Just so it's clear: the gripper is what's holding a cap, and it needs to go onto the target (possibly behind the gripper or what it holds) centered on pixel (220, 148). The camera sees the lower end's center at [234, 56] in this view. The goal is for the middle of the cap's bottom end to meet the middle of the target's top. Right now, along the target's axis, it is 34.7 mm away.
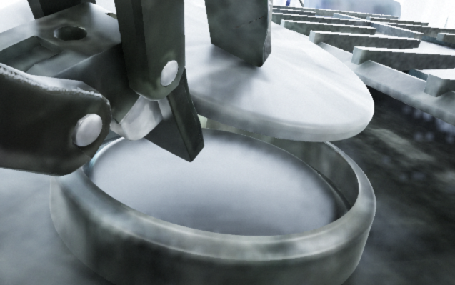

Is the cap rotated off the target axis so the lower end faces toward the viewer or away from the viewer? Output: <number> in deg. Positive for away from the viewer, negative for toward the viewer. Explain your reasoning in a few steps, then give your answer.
If it were straight, the cap would be seen about 80° from end-on
It's seen about 72° from end-on
Its top leans 80 - 72 = 8° toward the viewer, so its lower end points away from the viewer
So: 8
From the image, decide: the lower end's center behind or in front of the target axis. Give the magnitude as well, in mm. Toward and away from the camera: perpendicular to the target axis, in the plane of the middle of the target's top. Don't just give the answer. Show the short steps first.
Lower end at [234, 56], target at [220, 148]
Gap along the axis ≈ 34.7 mm
Pushed straight on, it lands at [220, 137]
Its miss has a component of 11.0 px away from the viewer
Scale that way ≈ 0.97 px/mm
Offset = 11.0 / 0.97 = 11.3 mm
So: 11.3 mm behind
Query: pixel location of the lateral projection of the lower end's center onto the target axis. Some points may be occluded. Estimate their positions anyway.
[235, 62]
